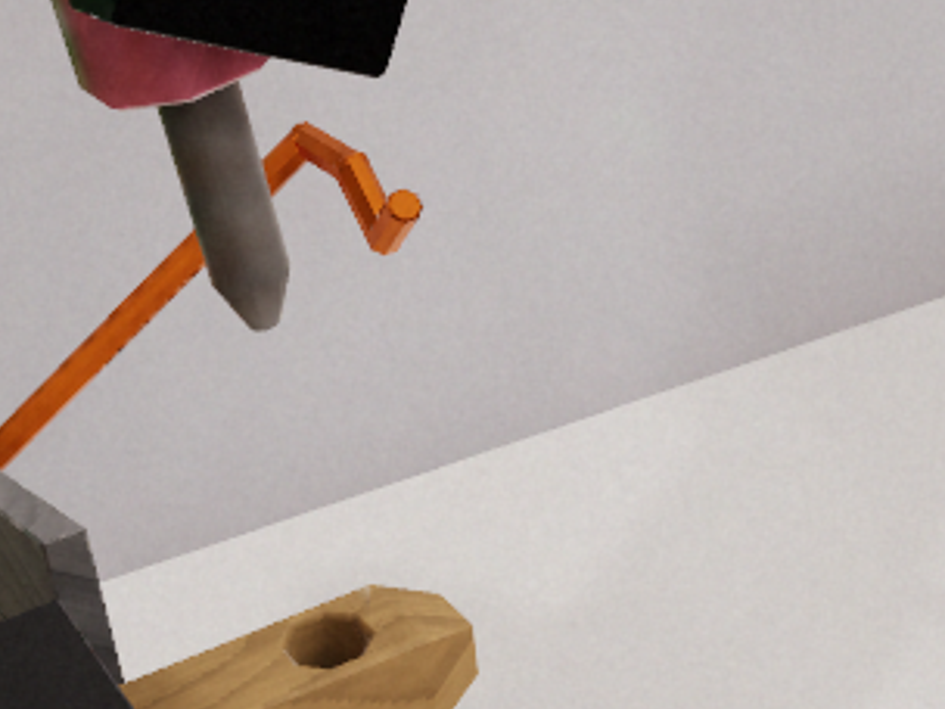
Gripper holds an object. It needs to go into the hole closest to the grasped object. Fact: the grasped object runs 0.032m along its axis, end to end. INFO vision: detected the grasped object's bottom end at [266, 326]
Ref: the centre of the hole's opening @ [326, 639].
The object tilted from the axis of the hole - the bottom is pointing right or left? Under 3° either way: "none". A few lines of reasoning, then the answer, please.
Bottom at [266, 326]
20 mm back along its center line: [185, 52]
If it were straight, that would be at [216, 45]
The difference has a component of 32.2 px left
At about 16.19 px/mm, that's 32.2 / 16.19 = 2.0 mm
Its back end leans asin(2.0 / 20) = 6° that way, so its bottom points right
So: Right
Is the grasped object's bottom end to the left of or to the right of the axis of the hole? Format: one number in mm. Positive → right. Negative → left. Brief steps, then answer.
Bottom at [266, 326], hole at [326, 639]
Gap along the axis ≈ 26.9 mm
Pushed straight in, it lands at [320, 636]
Its miss has a component of 5.4 px left
Scale that way ≈ 13.37 px/mm
Offset = 5.4 / 13.37 = 0.4 mm
So: -0.4
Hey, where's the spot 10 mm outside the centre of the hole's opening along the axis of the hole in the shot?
[307, 531]
